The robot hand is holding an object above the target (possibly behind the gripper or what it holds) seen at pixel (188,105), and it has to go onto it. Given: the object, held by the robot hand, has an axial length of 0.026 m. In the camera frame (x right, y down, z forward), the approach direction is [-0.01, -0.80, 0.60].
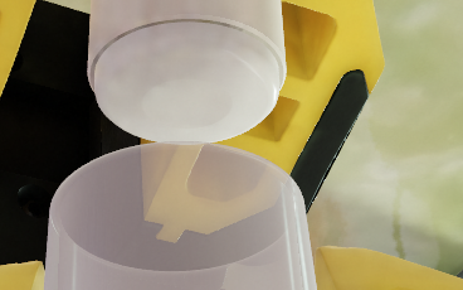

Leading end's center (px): [176, 213]
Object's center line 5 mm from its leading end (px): [178, 258]
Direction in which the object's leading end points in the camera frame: [-0.01, -0.75, 0.66]
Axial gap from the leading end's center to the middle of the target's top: 14.1 mm
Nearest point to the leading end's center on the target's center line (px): [193, 221]
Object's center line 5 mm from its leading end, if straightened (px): [178, 259]
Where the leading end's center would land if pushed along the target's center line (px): [173, 95]
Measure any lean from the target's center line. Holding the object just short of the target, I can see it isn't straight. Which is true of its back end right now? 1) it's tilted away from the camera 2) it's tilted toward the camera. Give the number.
2
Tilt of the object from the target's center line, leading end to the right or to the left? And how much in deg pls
0°
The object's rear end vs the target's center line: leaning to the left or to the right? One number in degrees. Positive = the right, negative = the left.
0
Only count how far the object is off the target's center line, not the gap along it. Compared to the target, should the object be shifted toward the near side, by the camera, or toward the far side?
Toward the far side, 1.9 mm.
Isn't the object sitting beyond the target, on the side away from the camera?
No
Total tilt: 5°
